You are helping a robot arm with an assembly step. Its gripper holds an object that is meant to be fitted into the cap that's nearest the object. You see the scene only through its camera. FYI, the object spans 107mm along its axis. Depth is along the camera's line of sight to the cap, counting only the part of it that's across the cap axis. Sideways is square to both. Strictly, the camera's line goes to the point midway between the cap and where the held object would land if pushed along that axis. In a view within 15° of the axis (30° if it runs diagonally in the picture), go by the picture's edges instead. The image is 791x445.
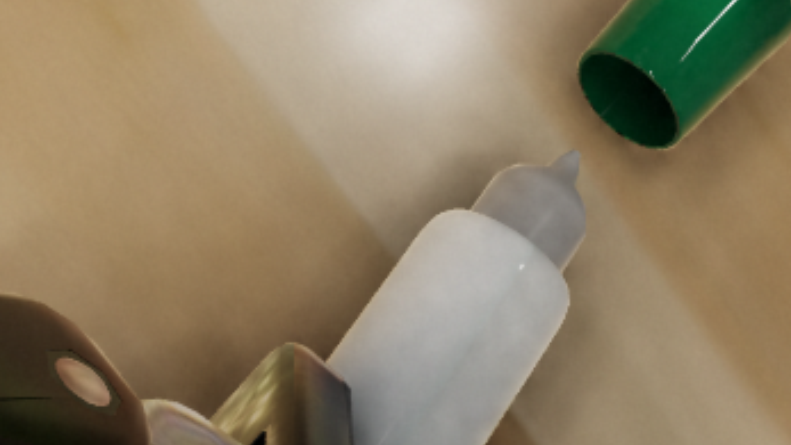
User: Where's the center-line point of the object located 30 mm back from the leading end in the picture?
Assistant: (426, 371)

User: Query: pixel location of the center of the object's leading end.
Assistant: (576, 152)

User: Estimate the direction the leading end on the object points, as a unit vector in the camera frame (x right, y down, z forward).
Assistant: [0.51, -0.71, 0.48]

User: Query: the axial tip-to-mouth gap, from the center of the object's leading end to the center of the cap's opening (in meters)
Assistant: 0.0105 m

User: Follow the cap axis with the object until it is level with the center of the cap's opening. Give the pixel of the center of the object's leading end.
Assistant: (631, 93)

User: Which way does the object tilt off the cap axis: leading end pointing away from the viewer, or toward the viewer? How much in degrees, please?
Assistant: toward, 1°

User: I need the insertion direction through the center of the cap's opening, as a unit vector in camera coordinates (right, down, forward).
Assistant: [0.62, -0.61, 0.50]

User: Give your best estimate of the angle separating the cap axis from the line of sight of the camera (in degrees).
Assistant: 59°

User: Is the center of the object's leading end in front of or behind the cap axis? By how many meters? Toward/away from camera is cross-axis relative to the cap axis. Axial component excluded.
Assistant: in front, 0.0017 m

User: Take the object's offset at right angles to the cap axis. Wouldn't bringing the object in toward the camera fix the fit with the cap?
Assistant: No

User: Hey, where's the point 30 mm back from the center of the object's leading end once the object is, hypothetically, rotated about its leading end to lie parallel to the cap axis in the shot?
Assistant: (395, 342)

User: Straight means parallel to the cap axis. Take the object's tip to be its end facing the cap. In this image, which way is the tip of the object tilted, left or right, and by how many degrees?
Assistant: Left, 8 degrees

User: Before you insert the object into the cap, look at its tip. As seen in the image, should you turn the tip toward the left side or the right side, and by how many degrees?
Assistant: The right side, 8 degrees

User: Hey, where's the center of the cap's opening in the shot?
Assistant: (627, 100)

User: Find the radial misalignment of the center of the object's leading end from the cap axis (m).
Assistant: 0.0017 m
